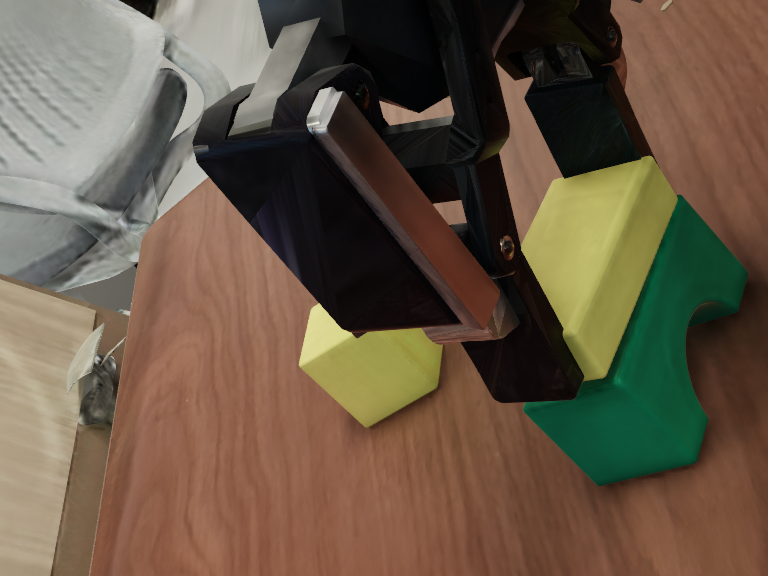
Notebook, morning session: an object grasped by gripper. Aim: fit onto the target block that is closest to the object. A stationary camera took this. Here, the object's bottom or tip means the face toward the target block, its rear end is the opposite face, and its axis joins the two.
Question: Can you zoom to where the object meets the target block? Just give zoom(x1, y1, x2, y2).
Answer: zoom(358, 100, 768, 510)
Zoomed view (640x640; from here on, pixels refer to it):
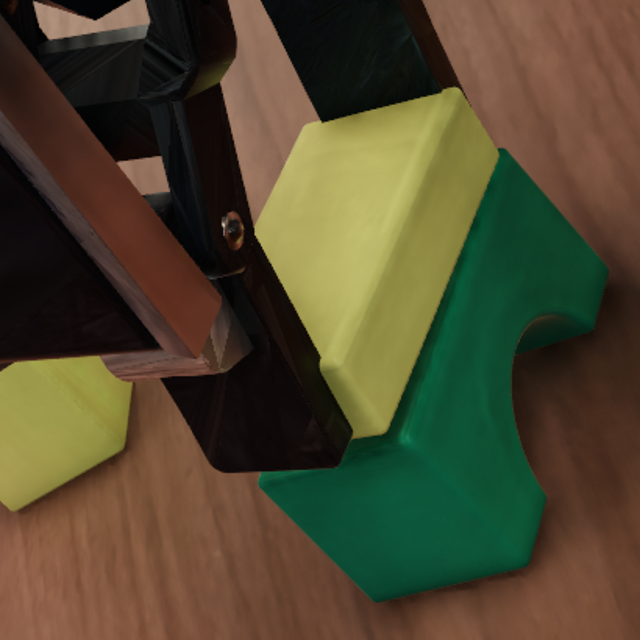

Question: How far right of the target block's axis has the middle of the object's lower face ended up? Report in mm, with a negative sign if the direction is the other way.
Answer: -1.1

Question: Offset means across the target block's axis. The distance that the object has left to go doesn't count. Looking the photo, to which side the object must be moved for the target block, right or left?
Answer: Right

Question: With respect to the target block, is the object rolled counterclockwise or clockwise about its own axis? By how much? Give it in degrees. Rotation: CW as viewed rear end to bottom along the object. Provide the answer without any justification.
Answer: clockwise, 1 degree

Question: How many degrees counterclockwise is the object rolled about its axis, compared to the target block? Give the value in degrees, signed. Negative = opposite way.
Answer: -1

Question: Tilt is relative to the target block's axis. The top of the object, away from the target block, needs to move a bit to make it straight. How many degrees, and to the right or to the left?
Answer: 8° to the left

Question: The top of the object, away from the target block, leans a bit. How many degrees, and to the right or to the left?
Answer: 8° to the right

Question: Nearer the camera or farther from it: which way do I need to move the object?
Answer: Farther from it.

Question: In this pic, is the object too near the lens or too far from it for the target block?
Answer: Too near

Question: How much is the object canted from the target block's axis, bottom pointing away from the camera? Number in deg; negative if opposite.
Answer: 3

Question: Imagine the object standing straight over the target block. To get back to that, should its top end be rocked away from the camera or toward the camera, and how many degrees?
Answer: Away from the camera, 3 degrees.
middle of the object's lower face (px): (366, 304)
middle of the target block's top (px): (381, 309)
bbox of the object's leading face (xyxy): [220, 154, 505, 463]
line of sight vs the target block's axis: 61 degrees
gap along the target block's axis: 3.5 mm
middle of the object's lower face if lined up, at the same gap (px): (367, 294)
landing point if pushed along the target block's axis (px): (380, 319)
